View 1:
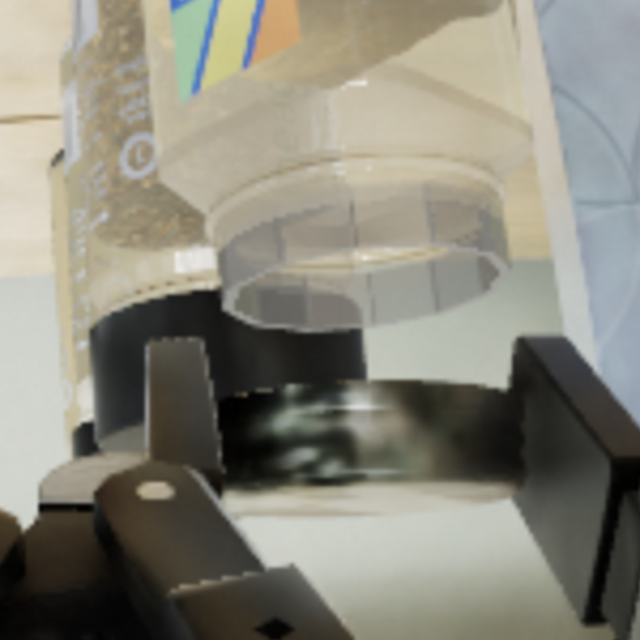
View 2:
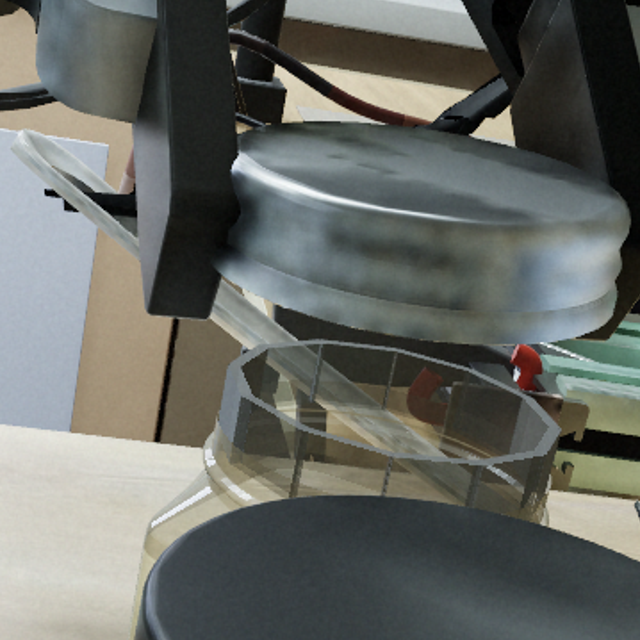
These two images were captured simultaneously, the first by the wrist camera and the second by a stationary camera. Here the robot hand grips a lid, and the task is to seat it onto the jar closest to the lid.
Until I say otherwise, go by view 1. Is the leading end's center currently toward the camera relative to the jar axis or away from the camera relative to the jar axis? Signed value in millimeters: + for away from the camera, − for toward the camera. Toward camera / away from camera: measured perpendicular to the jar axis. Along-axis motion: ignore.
3

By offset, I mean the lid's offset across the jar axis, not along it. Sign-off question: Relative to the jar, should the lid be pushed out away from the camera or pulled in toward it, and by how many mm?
In toward the camera, 3 mm

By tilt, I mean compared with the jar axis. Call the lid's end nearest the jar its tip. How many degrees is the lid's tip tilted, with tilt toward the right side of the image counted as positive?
3°

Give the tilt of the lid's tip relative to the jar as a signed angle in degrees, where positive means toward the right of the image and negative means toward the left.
+3°

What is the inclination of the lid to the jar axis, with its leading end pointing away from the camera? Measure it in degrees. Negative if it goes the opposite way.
-1

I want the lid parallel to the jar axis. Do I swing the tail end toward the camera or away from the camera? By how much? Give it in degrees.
toward, 1 degree

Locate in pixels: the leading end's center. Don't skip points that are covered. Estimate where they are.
(356, 413)

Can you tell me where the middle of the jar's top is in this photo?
(366, 291)

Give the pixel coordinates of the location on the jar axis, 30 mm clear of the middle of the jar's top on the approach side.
(391, 519)

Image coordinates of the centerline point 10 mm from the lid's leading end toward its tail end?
(359, 489)

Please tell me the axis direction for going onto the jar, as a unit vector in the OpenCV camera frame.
[-0.08, -0.97, 0.22]

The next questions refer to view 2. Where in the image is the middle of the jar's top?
(393, 396)

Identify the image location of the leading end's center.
(407, 272)

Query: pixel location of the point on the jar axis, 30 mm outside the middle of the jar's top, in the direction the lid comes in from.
(449, 135)

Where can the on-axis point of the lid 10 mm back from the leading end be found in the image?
(422, 182)

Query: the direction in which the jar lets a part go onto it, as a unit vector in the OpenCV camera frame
[-0.17, 0.93, 0.34]

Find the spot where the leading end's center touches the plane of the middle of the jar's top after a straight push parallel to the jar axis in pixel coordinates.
(379, 404)

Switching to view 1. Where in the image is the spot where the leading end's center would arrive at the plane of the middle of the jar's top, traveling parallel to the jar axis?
(343, 299)

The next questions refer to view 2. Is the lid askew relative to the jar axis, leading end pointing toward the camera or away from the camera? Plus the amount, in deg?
away, 3 degrees
